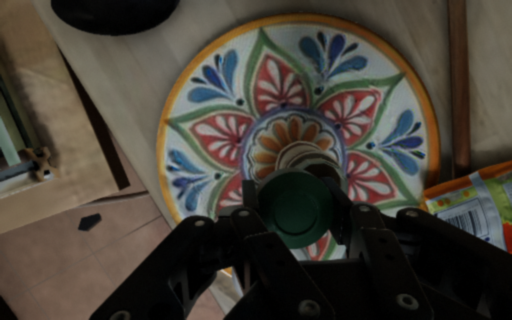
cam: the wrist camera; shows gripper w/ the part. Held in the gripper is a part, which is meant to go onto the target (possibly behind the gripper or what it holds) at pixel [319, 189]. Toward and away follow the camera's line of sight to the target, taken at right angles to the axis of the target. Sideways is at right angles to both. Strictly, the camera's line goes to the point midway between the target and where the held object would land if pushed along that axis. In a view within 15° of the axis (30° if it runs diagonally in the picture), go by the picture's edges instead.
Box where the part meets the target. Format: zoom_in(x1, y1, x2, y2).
zoom_in(190, 120, 370, 300)
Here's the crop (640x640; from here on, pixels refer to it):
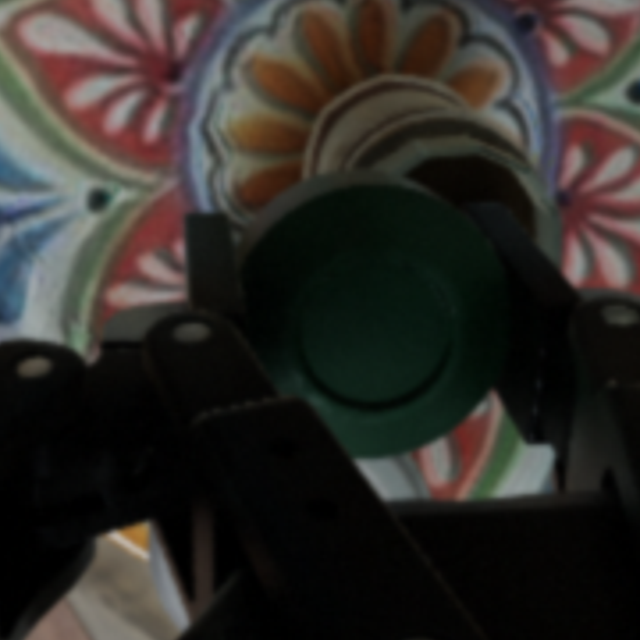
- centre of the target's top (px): (459,248)
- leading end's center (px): (353,293)
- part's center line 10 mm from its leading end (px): (365,314)
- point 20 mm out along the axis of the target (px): (485,281)
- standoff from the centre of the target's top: 10 mm
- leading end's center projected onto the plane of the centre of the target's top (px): (348,275)
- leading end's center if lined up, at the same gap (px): (472,264)
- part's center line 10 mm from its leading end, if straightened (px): (359,313)

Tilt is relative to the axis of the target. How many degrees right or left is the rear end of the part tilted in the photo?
4° right.

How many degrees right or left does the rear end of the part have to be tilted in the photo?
4° left.
